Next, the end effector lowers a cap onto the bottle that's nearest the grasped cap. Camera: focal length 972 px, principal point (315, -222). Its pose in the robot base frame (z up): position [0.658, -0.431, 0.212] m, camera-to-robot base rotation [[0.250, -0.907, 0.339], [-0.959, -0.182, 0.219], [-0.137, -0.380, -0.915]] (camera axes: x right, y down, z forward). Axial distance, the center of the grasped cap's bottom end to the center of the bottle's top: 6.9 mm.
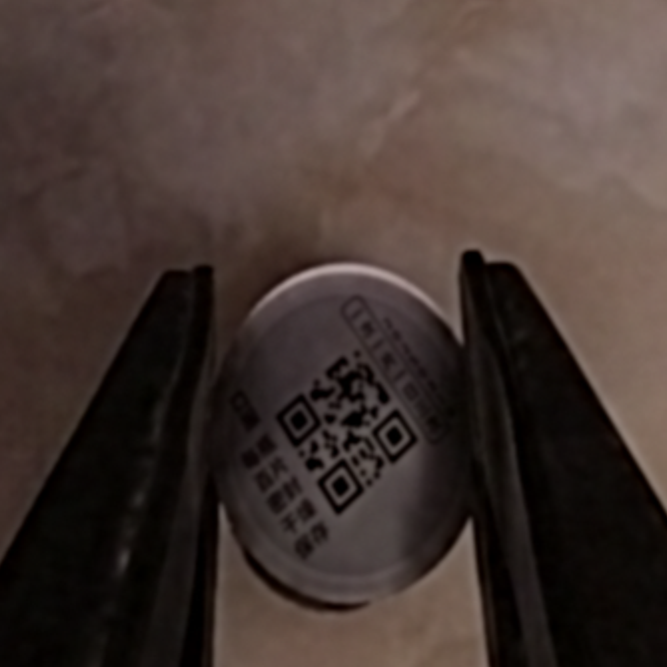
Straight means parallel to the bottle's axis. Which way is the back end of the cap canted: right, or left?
It's canted right.

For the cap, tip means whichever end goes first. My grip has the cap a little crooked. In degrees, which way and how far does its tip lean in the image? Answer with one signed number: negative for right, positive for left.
5°

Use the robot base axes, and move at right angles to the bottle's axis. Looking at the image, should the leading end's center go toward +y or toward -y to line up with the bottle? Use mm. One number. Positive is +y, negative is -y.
1.1

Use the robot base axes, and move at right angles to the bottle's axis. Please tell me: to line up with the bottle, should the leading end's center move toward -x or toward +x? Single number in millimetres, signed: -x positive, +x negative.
8.4

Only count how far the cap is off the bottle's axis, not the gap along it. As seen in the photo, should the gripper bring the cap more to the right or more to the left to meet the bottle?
It should bring it more to the left.

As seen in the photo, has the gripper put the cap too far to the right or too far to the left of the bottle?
It has put it too far to the right.

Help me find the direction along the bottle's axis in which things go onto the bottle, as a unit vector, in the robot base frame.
[0.00, 0.00, -1.00]

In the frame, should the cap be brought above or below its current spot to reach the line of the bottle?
Below

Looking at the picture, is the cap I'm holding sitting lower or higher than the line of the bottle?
higher

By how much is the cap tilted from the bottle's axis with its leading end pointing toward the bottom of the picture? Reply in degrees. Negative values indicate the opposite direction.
4

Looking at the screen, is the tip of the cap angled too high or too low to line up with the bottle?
Too low

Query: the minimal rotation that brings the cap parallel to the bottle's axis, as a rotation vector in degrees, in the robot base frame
[-4, -5, 0]

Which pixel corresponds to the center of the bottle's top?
(325, 483)

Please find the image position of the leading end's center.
(348, 410)

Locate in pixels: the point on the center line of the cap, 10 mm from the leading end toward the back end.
(346, 425)

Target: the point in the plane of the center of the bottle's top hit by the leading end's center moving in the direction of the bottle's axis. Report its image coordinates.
(355, 396)
